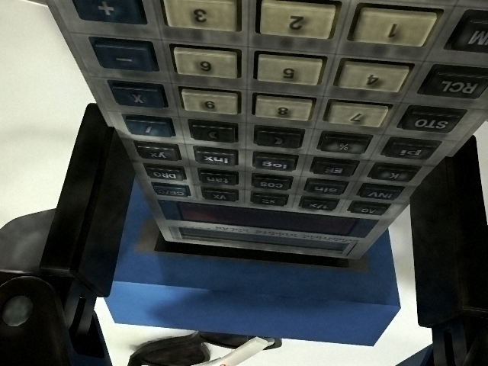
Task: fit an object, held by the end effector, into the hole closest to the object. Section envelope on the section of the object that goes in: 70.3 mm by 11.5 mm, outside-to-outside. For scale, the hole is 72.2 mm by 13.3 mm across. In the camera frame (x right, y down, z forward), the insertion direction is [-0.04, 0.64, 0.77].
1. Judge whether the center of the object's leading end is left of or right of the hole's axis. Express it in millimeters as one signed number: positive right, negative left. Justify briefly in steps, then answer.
Leading end at (262, 236), hole at (252, 244)
Gap along the axis ≈ 6.4 mm
Pushed straight in, it lands at (261, 245)
Its miss has a component of 9.2 px right
Scale that way ≈ 2.65 px/mm
Offset = 9.2 / 2.65 = 3.5 mm
Final answer: 3.5
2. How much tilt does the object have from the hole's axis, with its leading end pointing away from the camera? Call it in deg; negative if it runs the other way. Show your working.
If it were straight, the object would be seen about 34° from end-on
It's seen about 18° from end-on
Its rear end leans 34 - 18 = 16° closer to the camera, so its leading end points farther from the camera
Final answer: 16
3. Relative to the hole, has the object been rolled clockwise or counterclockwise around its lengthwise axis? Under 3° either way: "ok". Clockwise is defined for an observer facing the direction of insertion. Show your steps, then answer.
Across its leading end, its midline runs from (167, 227) to (358, 245)
Matched to the hole, that would run from (167, 228) to (358, 243)
So it's rolled about 1° clockwise
Final answer: ok
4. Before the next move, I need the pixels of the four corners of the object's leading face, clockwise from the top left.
(170, 213), (358, 231), (359, 260), (165, 241)
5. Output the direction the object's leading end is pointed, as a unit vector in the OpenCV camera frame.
[-0.01, 0.42, 0.91]
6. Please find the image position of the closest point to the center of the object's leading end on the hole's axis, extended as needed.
(253, 234)
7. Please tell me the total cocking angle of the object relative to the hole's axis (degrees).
15
